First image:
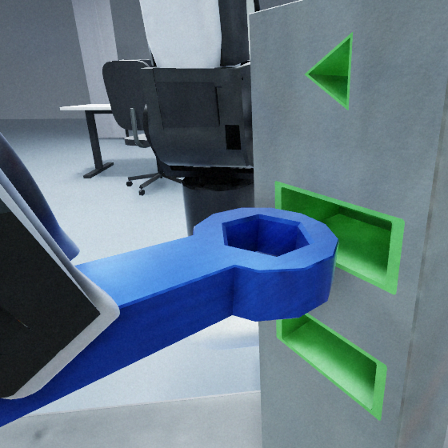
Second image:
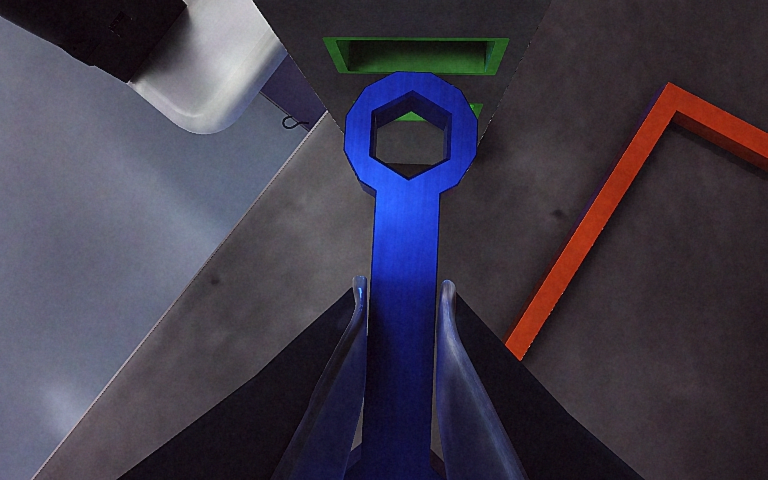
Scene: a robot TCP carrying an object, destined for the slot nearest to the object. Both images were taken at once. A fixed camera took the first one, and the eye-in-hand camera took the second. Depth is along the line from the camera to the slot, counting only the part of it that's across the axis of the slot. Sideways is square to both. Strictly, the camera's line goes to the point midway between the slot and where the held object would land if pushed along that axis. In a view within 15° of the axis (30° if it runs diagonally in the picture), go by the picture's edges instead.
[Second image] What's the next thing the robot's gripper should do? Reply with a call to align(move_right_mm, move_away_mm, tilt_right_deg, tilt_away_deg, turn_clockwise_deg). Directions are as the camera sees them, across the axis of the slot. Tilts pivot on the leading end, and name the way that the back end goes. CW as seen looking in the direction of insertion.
align(0.1, -0.2, 0, 4, -3)

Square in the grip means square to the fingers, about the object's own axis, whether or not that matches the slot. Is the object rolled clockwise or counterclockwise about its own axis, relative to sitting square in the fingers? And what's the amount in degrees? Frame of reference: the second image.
0°
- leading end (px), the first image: [311, 237]
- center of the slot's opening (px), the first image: [327, 230]
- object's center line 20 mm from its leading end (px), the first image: [243, 261]
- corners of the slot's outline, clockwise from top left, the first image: [281, 186], [392, 221], [385, 285], [281, 236]
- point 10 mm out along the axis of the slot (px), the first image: [298, 242]
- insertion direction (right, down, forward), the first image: [0.73, -0.21, 0.65]
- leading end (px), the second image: [412, 82]
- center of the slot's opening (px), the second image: [414, 57]
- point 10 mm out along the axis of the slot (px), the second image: [412, 100]
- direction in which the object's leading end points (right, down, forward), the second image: [0.05, -0.99, 0.09]
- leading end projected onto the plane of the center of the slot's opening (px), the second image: [414, 58]
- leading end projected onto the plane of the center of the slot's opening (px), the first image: [326, 230]
